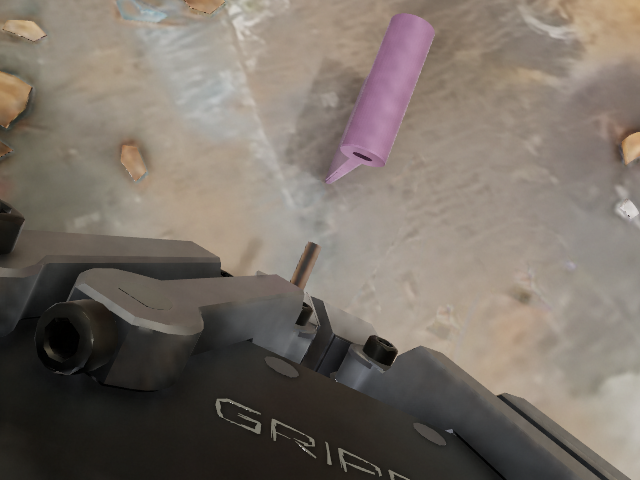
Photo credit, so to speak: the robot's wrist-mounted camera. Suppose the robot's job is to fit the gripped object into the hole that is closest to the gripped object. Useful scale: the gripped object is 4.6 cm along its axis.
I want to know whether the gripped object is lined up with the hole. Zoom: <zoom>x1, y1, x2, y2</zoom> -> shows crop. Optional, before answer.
<zoom>210, 130, 420, 340</zoom>
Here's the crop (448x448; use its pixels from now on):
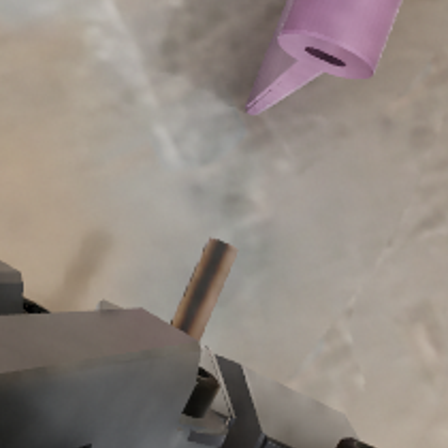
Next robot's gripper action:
Swing the gripped object's rear end 13° away from the camera, pivoting on its leading end. Move the gripped object 3.8 mm right and 1.9 mm away from the camera. Then guide it straight in.
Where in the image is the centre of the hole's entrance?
(325, 57)
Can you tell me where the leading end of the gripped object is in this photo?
(223, 243)
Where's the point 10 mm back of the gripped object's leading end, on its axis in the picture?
(196, 309)
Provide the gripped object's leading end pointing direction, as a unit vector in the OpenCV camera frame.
[0.36, -0.86, 0.36]
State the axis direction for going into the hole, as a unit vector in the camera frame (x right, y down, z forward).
[0.36, -0.92, 0.14]
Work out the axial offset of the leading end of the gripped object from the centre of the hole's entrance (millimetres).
30.0
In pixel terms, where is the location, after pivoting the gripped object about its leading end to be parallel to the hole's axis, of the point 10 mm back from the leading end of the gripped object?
(196, 312)
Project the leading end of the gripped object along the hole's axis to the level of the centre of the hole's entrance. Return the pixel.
(301, 43)
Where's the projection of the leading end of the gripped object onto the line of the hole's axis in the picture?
(248, 255)
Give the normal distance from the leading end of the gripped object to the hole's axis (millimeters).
4.2
